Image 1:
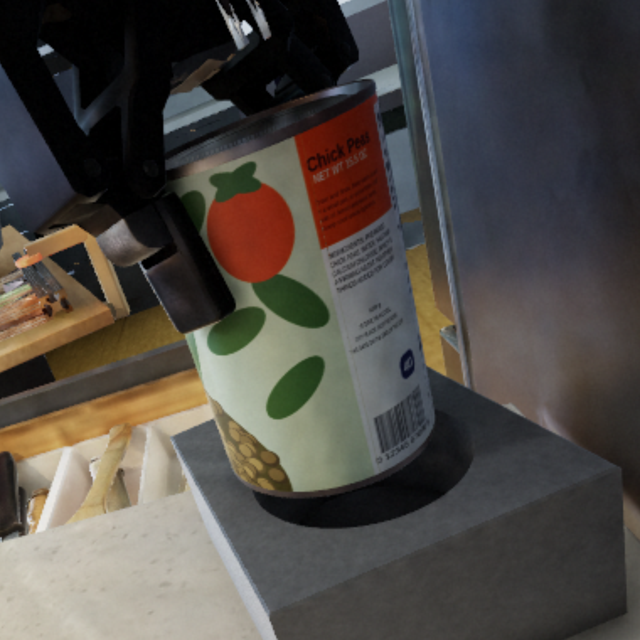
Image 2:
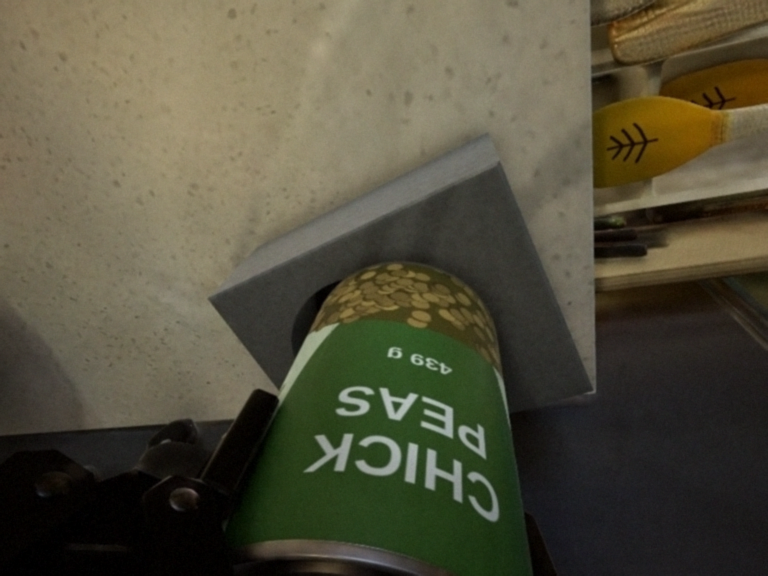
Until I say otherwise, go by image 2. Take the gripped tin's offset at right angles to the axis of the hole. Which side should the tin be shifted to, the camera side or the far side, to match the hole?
The far side, 11.9 mm.

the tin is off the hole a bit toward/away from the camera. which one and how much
toward, 11.9 mm

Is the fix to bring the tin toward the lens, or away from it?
Away from the lens, 11.9 mm.

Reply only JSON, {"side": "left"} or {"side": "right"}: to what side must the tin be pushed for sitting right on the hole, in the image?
{"side": "left"}

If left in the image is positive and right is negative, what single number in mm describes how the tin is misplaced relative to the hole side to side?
-11.2 mm

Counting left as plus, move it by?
11.2 mm
